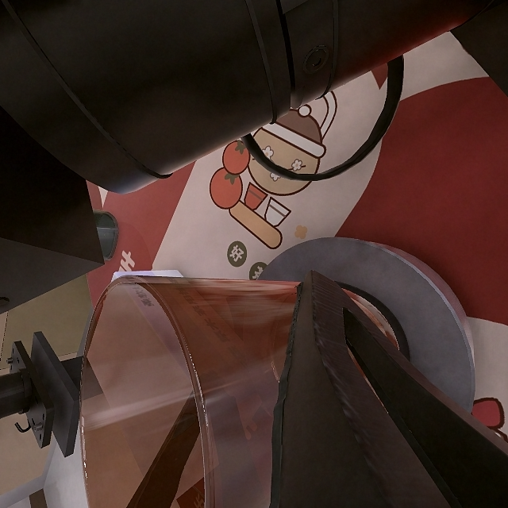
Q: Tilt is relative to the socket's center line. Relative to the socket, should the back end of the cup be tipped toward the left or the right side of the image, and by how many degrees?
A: Toward the right side, 7.2 degrees

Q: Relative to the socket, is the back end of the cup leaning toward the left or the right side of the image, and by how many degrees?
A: Toward the left side, 7.2 degrees

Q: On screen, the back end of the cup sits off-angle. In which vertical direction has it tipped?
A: Up

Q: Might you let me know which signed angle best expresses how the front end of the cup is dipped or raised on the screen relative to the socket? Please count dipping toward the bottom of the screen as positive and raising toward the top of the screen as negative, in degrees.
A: +3.2°

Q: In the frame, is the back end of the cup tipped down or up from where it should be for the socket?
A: up
